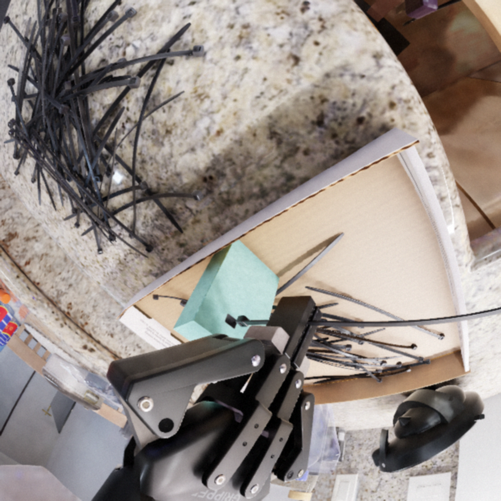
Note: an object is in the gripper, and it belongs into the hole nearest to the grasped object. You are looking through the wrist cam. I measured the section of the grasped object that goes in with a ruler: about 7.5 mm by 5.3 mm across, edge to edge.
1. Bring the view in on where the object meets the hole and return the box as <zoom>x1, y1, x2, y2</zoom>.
<zoom>190, 260, 290, 360</zoom>
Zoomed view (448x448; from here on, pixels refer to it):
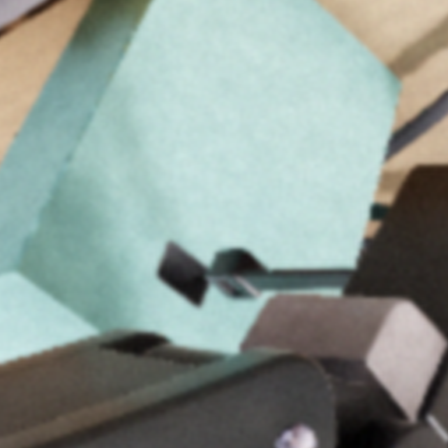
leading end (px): (221, 275)
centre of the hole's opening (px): (185, 274)
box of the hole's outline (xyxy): [156, 240, 212, 307]
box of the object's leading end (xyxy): [199, 248, 242, 301]
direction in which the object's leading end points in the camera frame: [-0.71, 0.19, 0.68]
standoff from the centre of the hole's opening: 8 mm
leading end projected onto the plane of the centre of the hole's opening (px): (188, 287)

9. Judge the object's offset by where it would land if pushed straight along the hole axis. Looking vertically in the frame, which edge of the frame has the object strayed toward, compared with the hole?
The bottom edge

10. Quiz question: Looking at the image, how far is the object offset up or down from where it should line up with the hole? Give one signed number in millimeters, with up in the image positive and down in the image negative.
-2 mm

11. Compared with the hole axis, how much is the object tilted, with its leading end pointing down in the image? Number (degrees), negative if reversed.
-14

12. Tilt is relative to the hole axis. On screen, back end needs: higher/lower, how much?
Higher, 14°

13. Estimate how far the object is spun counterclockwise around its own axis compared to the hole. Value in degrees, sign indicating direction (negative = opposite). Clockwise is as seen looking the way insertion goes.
1

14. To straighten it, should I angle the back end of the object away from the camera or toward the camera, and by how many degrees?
Away from the camera, 3 degrees
